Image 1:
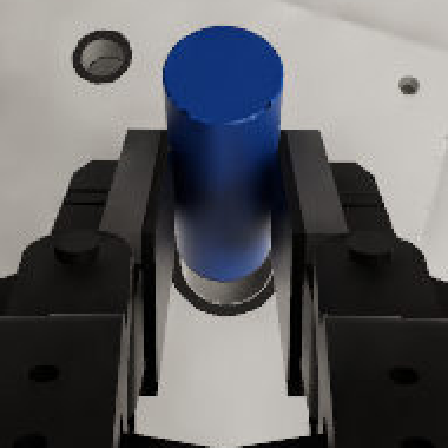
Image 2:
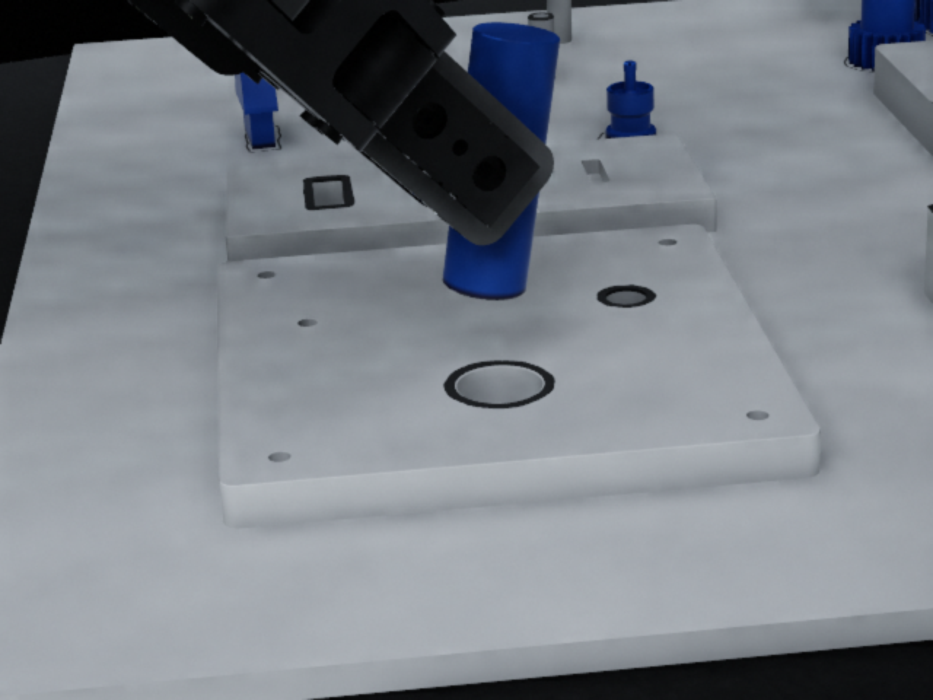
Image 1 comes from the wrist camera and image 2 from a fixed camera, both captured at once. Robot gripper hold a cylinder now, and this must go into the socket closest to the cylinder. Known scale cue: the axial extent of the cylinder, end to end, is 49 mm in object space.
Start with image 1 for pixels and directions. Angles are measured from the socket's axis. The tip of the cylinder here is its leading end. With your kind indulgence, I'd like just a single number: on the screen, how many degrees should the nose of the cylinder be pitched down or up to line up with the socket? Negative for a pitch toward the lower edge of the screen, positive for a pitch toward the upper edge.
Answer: +10°
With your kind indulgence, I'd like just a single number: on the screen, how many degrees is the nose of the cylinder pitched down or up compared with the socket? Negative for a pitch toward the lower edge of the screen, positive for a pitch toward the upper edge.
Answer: -10°
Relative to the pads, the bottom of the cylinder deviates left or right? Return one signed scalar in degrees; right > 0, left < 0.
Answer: 0
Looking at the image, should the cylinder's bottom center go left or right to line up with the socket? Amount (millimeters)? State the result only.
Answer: 0 mm
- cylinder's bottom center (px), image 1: (223, 239)
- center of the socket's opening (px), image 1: (227, 258)
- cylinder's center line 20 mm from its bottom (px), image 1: (223, 180)
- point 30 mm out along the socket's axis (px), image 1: (225, 209)
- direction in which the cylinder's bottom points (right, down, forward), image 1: [0.00, 0.58, 0.81]
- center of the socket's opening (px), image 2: (499, 383)
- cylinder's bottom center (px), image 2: (483, 286)
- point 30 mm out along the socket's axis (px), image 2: (493, 239)
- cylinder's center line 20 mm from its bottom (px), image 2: (497, 185)
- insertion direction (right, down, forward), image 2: [0.05, 0.91, 0.41]
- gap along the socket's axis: 21 mm
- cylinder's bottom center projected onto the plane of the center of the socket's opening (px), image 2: (488, 385)
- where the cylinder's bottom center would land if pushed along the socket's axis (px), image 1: (225, 270)
